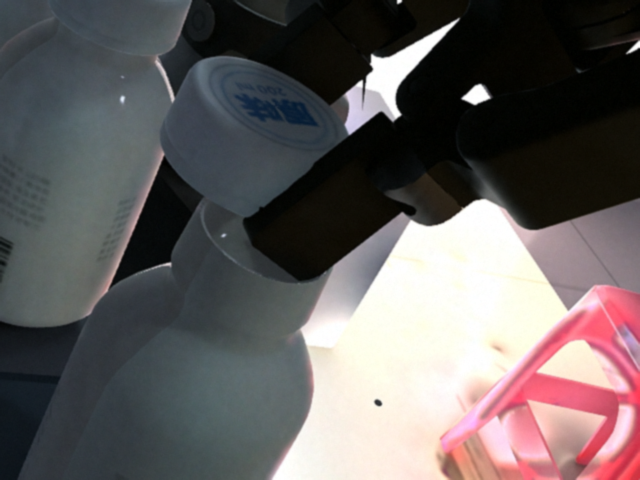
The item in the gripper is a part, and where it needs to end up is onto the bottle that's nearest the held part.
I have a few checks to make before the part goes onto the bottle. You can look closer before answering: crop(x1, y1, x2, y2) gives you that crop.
crop(30, 110, 350, 430)
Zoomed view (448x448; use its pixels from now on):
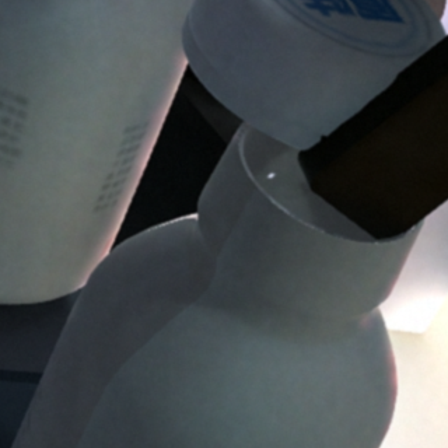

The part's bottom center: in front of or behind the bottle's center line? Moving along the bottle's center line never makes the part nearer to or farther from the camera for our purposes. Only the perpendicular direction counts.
Behind

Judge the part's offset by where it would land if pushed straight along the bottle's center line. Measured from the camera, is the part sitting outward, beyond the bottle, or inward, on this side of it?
Outward

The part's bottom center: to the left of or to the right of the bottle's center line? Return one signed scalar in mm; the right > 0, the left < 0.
-11.9

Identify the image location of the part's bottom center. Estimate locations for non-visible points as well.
[296, 79]

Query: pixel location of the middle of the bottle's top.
[332, 174]

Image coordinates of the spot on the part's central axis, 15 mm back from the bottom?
[337, 4]

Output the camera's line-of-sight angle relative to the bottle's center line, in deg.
58.8 degrees

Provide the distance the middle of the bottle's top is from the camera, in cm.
23.7 cm

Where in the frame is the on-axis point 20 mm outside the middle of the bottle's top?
[384, 75]

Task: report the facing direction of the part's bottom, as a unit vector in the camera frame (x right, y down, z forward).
[-0.45, 0.74, 0.50]

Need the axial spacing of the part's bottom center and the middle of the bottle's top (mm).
8.5 mm
